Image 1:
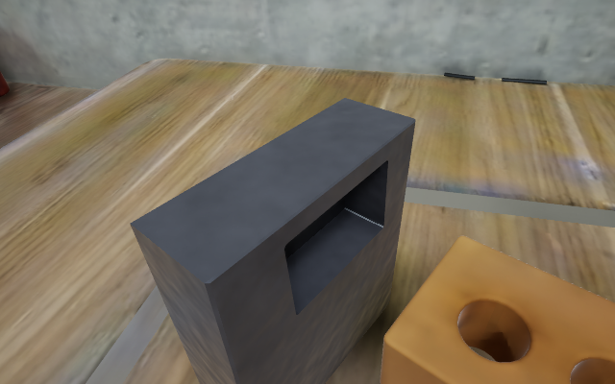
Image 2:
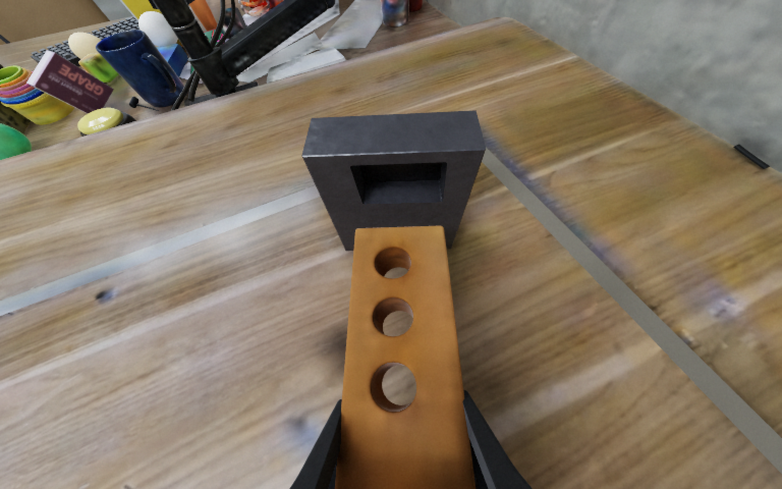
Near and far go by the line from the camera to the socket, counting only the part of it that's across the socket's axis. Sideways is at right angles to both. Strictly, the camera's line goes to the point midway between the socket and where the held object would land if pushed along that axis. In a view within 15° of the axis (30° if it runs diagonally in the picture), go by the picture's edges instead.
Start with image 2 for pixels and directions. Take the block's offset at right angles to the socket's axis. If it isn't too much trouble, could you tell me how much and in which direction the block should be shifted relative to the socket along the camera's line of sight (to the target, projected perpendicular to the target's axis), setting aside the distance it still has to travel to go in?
13.5 mm toward the camera
